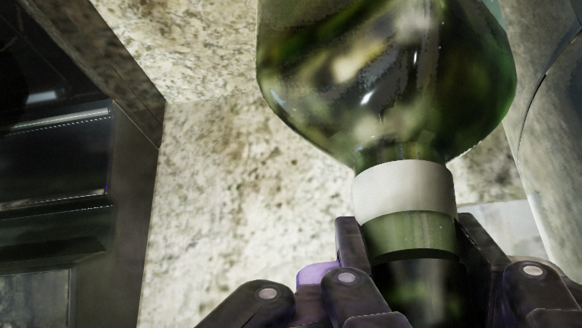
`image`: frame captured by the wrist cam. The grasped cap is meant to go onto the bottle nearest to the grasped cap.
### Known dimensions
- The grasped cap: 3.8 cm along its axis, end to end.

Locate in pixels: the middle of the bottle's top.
[411, 264]
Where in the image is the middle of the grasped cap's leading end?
[411, 274]
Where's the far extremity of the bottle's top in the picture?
[413, 278]
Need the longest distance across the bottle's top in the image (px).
96 px
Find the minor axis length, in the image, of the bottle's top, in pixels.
30 px
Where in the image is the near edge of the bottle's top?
[409, 248]
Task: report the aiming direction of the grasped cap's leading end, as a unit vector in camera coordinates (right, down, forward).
[-0.02, -0.89, 0.45]
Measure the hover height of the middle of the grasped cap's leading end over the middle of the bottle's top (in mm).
2.6 mm
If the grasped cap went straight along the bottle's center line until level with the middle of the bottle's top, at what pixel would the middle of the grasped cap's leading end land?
[410, 265]
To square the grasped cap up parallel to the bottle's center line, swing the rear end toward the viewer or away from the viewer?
toward
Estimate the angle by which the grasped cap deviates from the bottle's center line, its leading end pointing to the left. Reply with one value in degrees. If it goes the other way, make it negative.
0
